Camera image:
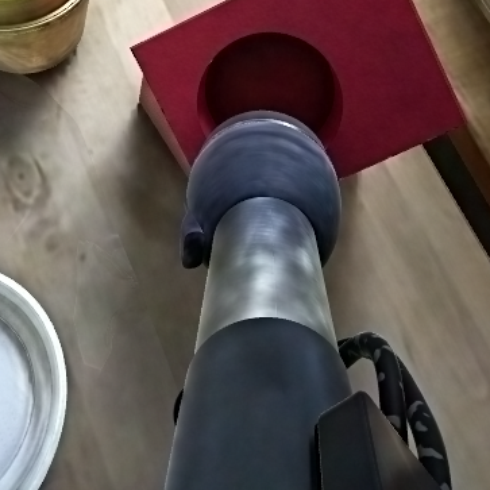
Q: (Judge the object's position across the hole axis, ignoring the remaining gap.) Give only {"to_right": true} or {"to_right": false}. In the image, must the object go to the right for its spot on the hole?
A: {"to_right": true}
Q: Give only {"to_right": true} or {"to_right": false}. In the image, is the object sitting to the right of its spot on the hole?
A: {"to_right": false}
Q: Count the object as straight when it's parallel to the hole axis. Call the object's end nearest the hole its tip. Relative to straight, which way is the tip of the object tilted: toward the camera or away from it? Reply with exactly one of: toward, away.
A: toward
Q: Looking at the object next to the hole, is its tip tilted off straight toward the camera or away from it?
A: Its tip is tilted off toward the camera.
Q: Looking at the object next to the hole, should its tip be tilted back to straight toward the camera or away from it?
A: Its tip should be tilted back away from the camera.
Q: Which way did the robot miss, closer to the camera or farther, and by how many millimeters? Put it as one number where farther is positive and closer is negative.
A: +20.5 mm
